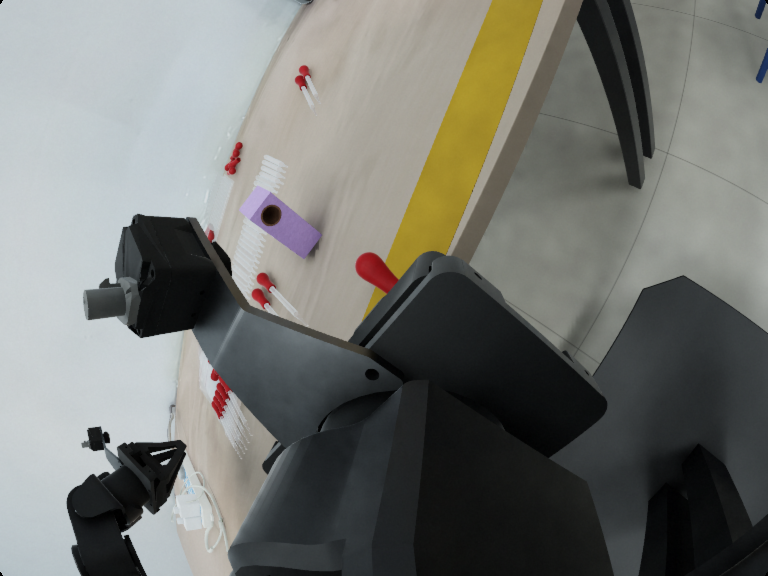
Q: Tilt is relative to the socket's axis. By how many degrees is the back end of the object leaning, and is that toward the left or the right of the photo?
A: 20°, toward the right.
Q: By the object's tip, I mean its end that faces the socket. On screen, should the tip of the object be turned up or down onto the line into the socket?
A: down
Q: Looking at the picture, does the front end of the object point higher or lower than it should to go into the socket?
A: higher
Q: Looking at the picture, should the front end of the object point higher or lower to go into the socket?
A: lower
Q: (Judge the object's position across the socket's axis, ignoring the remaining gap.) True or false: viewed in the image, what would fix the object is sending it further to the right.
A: False
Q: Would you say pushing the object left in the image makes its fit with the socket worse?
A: No
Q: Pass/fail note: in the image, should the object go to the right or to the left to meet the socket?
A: To the left
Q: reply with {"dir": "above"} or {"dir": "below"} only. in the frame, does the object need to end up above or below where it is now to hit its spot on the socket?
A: {"dir": "below"}
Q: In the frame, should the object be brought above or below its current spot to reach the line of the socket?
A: Below
